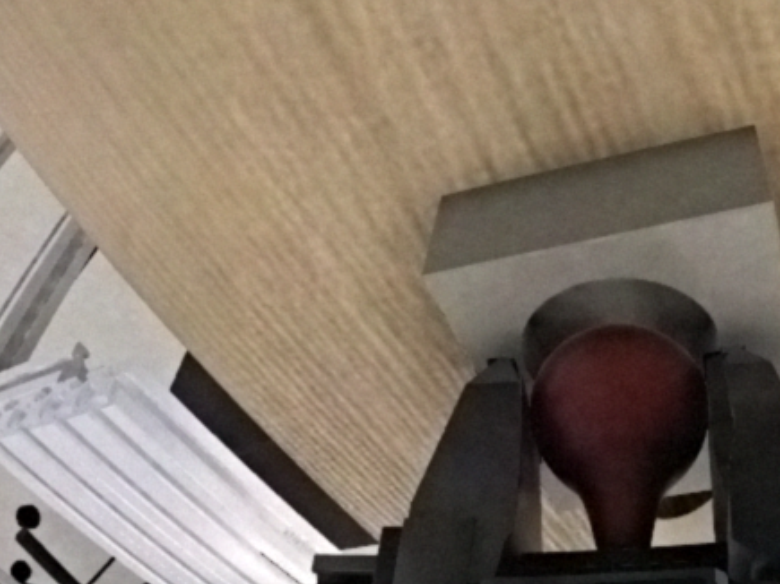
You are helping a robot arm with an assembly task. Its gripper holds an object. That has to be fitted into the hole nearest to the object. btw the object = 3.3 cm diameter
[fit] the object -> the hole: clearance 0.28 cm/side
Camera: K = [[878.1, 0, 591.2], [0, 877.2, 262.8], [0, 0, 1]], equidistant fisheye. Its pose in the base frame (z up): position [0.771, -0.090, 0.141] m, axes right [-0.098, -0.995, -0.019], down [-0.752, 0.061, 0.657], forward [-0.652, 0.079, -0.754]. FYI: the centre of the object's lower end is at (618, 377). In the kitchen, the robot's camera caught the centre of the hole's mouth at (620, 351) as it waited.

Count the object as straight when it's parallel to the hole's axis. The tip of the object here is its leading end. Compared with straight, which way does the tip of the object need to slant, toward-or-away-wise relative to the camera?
Toward the camera

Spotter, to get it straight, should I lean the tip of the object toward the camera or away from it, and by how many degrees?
Toward the camera, 3°

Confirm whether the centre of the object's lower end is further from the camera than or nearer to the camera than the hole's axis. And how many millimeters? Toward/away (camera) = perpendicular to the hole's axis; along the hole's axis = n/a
1.8 mm further

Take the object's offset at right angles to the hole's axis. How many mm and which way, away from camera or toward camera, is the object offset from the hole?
1.8 mm away from the camera.

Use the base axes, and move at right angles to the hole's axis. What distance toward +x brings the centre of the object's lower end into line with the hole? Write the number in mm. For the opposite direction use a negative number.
1.7

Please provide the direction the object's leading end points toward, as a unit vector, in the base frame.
[-0.05, 0.02, -1.00]

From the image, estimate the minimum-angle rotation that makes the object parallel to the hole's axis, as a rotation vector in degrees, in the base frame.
[-1, -3, 0]

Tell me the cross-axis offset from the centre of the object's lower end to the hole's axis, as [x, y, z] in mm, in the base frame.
[1.7, -0.5, 0.0]

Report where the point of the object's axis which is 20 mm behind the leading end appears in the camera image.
(620, 457)

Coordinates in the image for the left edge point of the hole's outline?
(520, 352)

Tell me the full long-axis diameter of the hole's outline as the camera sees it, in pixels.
199

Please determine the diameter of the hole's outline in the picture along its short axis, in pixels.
136

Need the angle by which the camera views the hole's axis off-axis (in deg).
47

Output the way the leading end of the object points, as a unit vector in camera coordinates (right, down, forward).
[0.00, -0.61, 0.79]

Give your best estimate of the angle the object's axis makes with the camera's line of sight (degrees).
45

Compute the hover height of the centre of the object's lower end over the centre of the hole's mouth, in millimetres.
4.9

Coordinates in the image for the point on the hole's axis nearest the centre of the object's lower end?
(620, 370)

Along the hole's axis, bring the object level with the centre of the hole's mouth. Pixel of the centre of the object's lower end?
(618, 358)

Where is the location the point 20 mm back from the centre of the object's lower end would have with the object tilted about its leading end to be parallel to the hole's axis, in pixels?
(618, 461)

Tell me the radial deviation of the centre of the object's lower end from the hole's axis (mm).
1.8
